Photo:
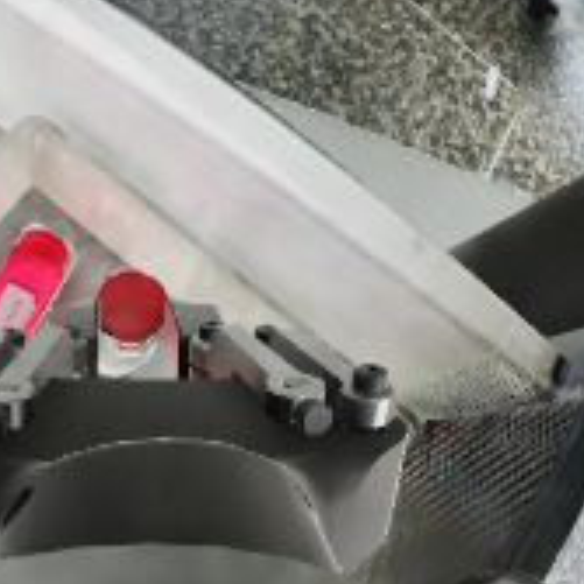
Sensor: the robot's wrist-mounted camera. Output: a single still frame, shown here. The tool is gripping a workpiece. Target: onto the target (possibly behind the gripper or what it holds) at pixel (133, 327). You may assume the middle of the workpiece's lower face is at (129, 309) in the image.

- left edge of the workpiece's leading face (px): (93, 310)
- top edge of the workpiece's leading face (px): (128, 274)

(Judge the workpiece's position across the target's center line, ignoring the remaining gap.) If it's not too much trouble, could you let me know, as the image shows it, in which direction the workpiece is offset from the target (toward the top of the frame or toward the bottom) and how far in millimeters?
Toward the top of the frame, 5 mm
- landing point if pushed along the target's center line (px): (128, 311)

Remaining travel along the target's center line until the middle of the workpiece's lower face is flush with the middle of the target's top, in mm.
Can't tell exactly when looking along the axis: probably 0 to 20 mm. A look from the side would help.
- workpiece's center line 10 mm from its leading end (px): (130, 306)
